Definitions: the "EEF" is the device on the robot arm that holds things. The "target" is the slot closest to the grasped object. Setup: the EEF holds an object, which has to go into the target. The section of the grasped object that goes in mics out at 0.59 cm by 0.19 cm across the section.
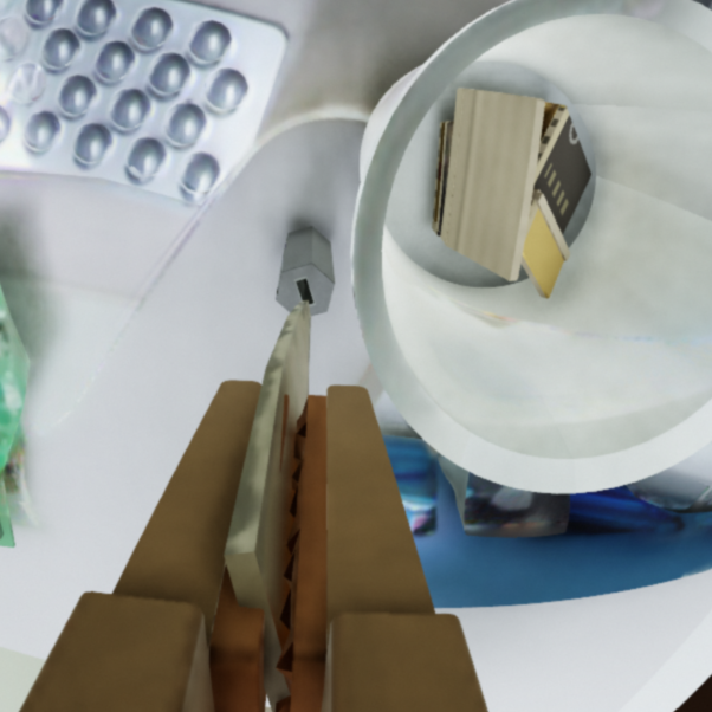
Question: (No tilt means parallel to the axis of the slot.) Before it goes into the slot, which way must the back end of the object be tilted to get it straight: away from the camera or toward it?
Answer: The back end must be tilted 9° away from the camera.

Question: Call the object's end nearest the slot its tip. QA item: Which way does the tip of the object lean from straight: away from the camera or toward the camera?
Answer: The tip leans 9° away from the camera.

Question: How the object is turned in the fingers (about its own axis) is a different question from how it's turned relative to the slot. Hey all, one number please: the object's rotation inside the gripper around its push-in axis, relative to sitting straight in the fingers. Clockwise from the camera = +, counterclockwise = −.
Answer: -14°

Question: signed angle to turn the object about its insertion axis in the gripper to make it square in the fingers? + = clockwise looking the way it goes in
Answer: +14°

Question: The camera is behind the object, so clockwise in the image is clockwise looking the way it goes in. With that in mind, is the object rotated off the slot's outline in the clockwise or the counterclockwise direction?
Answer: It's rotated off in the clockwise direction.
